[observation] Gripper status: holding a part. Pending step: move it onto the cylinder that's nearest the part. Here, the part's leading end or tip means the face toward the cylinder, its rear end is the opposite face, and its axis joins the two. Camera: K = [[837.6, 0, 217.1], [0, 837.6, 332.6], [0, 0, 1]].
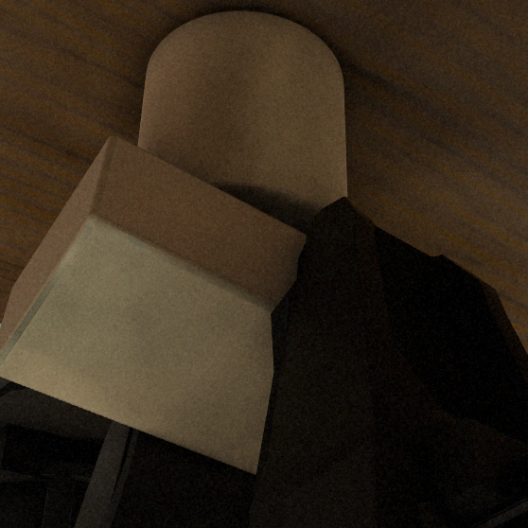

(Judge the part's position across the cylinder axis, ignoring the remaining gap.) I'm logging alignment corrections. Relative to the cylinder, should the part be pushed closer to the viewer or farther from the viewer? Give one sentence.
It should be pushed closer to the viewer.
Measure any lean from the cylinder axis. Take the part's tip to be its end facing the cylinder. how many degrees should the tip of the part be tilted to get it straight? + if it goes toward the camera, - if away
+13°
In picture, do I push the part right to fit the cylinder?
No
